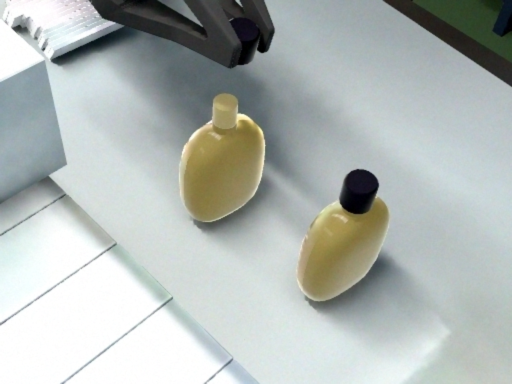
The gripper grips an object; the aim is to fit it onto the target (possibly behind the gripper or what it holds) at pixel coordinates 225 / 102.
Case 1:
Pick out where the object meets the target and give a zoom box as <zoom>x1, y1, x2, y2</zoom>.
<zoom>180, 20, 320, 160</zoom>
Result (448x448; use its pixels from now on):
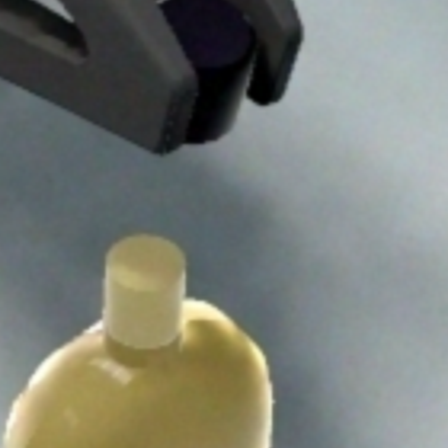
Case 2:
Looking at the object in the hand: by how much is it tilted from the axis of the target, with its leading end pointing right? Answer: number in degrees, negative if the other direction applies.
-6
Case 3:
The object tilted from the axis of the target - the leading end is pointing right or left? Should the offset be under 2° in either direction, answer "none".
left
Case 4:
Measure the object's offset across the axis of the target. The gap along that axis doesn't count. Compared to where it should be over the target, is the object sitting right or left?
right
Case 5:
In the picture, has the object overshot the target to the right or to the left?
It has overshot to the right.
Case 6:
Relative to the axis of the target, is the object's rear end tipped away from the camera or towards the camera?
towards
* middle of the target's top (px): (146, 262)
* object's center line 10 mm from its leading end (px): (196, 51)
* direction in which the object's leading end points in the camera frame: [-0.18, 0.51, 0.84]
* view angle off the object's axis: 43°
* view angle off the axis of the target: 46°
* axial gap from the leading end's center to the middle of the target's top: 30.2 mm
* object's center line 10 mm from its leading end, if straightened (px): (187, 43)
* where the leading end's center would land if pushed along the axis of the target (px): (173, 267)
